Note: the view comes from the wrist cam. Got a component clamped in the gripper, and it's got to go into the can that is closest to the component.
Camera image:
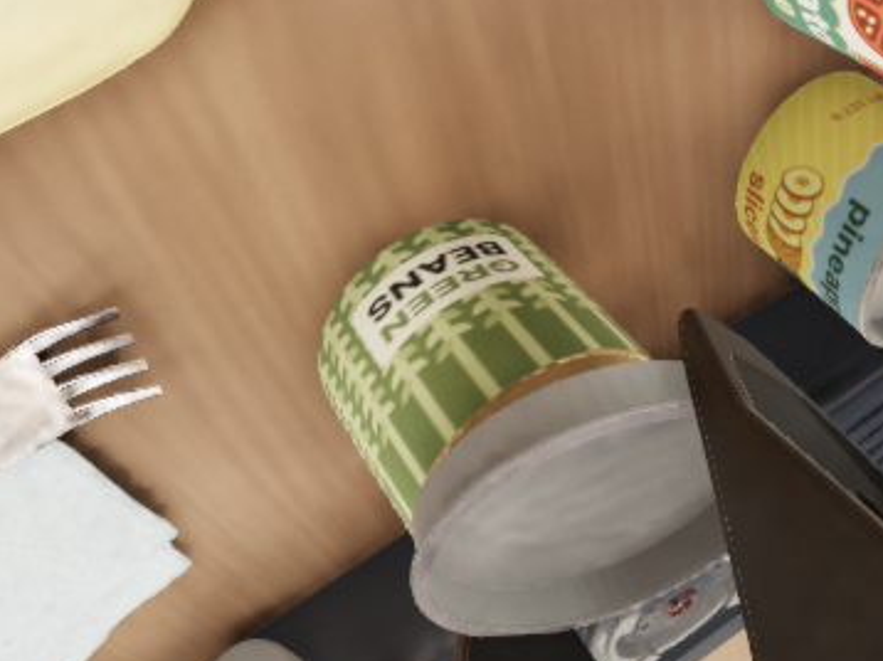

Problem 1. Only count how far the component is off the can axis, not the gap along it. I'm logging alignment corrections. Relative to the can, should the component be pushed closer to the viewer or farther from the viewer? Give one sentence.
It should be pushed farther from the viewer.
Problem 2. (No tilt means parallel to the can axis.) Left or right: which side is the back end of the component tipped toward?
Left
